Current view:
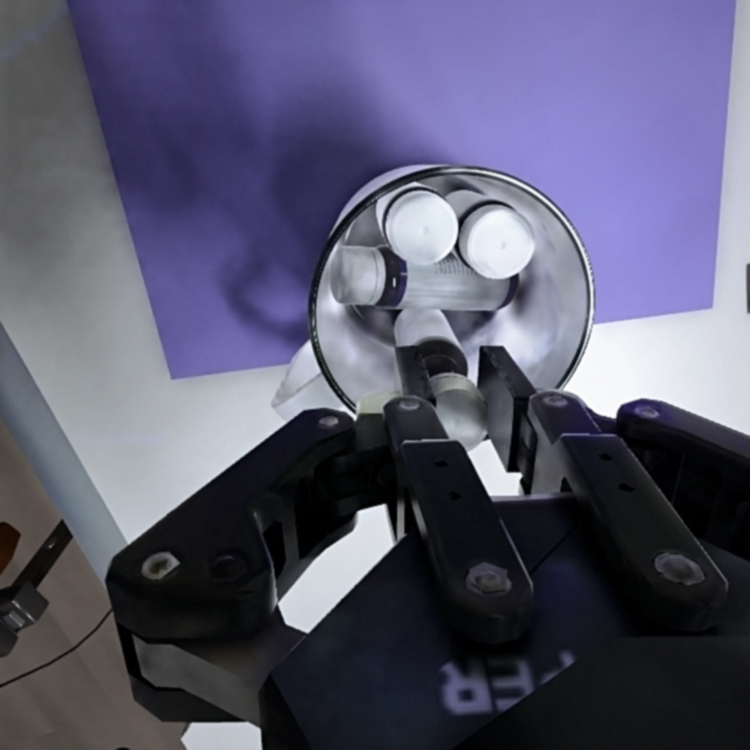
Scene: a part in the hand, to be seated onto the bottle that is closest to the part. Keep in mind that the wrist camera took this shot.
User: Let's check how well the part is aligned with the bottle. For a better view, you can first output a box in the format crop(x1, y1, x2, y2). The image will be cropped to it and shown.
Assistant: crop(380, 320, 510, 450)
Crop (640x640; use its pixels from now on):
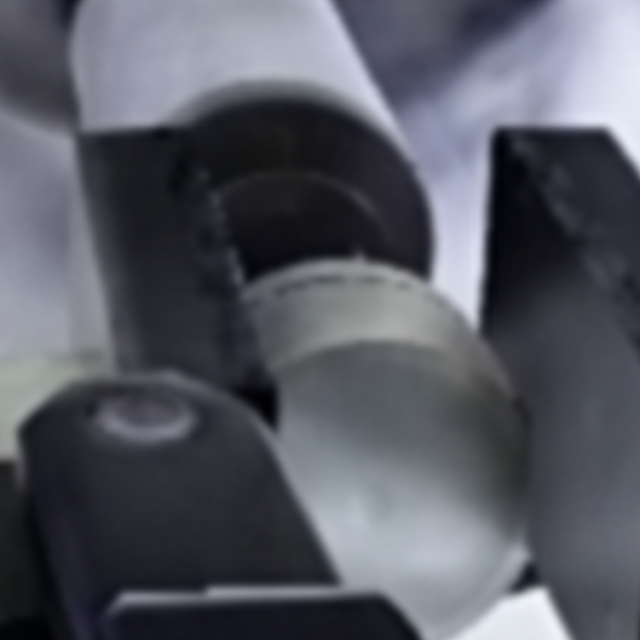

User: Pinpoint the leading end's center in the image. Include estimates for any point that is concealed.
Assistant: (329, 421)

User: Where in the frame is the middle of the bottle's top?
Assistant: (290, 300)

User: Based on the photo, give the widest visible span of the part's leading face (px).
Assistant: 346 px

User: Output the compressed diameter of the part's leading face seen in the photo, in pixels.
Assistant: 314 px

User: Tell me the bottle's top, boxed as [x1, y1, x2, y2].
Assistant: [175, 191, 404, 405]

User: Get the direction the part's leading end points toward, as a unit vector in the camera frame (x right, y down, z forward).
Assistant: [-0.06, -0.32, 0.95]

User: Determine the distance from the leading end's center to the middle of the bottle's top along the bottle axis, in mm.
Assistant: 22.2 mm

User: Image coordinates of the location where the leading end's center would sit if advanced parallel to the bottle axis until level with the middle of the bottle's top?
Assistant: (286, 295)

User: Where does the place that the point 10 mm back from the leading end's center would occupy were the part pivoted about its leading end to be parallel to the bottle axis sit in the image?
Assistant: (351, 488)

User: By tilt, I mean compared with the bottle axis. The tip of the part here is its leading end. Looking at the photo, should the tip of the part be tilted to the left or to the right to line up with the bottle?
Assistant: To the right.

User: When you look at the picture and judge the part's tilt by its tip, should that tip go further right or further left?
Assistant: The tip should go further right.

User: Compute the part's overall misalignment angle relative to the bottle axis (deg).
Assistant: 2.7 degrees
